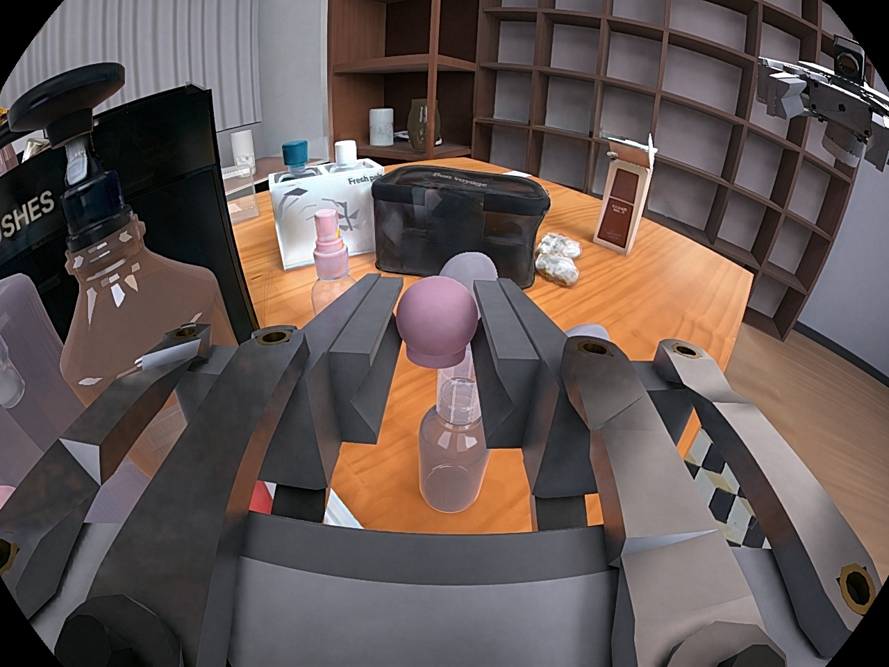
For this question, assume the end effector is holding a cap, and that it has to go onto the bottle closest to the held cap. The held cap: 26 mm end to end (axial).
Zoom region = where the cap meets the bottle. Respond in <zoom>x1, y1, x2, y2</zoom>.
<zoom>340, 220, 550, 430</zoom>
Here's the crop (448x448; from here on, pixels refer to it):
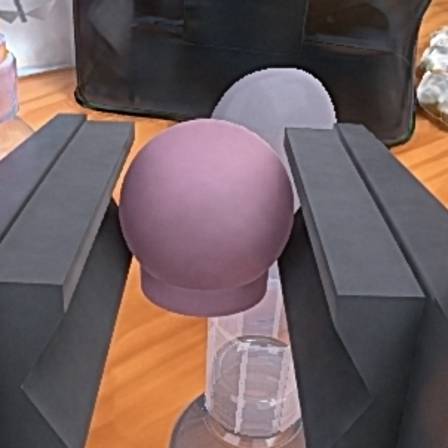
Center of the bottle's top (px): (264, 312)
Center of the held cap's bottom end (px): (203, 285)
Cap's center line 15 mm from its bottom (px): (207, 194)
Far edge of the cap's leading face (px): (208, 257)
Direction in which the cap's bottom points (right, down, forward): [-0.04, 0.90, 0.43]
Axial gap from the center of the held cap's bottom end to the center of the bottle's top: 5.3 mm
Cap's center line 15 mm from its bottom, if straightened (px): (206, 205)
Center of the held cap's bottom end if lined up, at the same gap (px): (267, 287)
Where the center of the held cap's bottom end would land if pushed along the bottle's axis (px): (202, 310)

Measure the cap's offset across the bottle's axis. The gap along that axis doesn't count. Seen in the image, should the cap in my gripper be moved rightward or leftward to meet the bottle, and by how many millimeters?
Rightward, 9.7 mm

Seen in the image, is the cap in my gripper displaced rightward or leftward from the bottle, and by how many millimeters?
Leftward, 9.7 mm

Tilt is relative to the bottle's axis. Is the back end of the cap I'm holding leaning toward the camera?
No.

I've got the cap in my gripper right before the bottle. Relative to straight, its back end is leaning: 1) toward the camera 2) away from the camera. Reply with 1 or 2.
2
